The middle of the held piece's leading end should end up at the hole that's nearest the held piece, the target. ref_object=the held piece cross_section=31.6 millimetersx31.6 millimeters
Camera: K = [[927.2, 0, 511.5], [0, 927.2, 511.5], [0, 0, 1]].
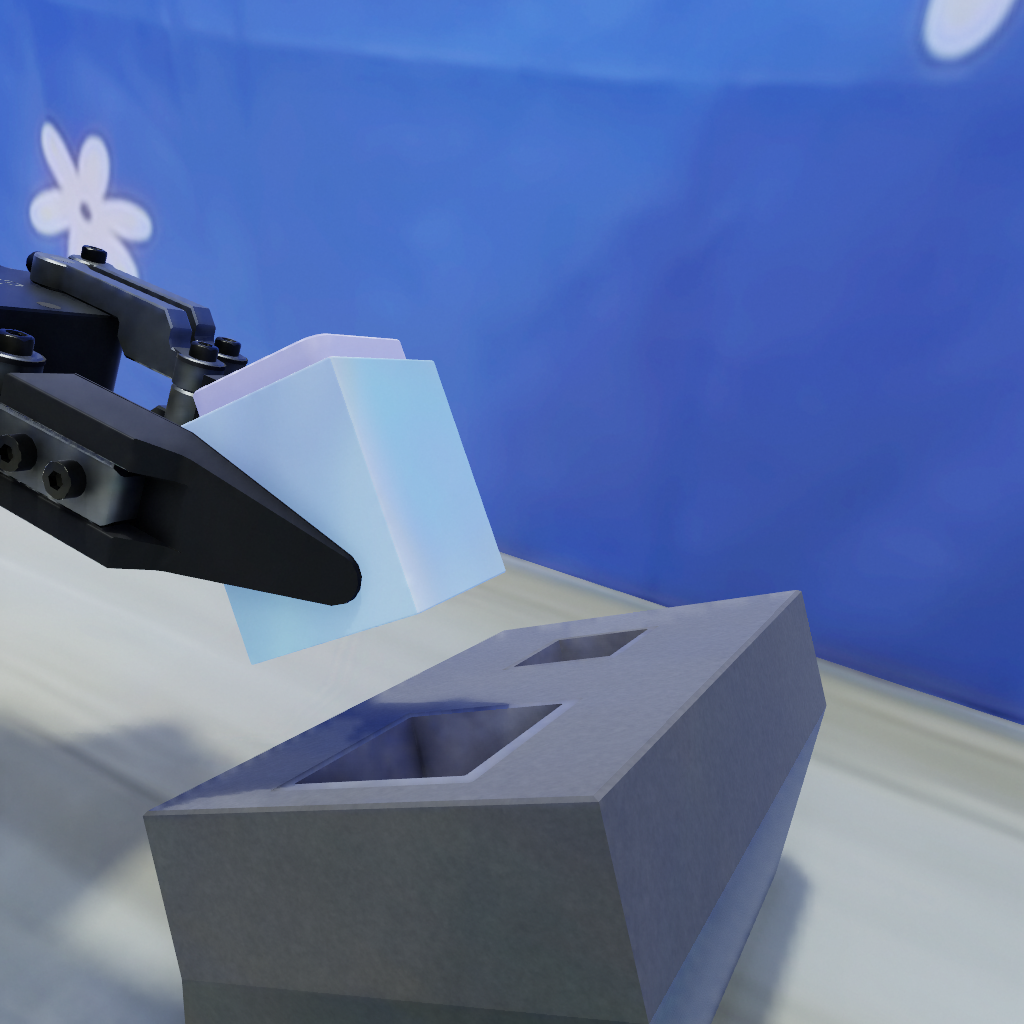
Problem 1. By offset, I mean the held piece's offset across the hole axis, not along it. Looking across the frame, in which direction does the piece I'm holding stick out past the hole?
To the left.
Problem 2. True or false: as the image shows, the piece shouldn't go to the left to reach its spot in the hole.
True
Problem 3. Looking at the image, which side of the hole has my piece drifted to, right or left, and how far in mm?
Left, 3.1 mm
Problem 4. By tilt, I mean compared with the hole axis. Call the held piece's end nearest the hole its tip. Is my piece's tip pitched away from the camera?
No.
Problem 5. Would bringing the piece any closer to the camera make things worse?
Yes
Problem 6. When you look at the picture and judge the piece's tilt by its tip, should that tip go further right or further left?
The tip should go further left.
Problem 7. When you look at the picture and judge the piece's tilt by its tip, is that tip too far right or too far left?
The tip is too far right.
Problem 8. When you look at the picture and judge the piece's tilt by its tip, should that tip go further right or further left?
The tip should go further left.
